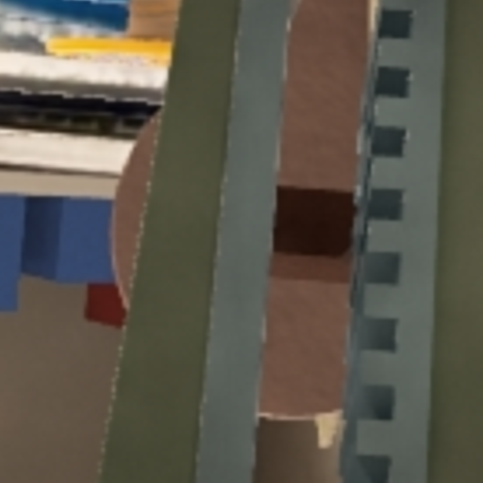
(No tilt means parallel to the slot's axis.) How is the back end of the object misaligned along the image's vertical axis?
Tilted up
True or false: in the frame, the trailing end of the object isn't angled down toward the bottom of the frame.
True
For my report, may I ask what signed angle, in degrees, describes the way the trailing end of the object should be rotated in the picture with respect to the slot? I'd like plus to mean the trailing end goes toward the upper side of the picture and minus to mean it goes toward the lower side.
-16°
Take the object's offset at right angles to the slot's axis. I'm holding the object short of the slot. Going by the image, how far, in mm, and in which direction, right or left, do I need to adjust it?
1.7 mm, right
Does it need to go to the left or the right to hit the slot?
right
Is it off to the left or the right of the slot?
left
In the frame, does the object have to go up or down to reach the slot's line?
It has to go down in the frame.
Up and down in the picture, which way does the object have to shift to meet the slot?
Down
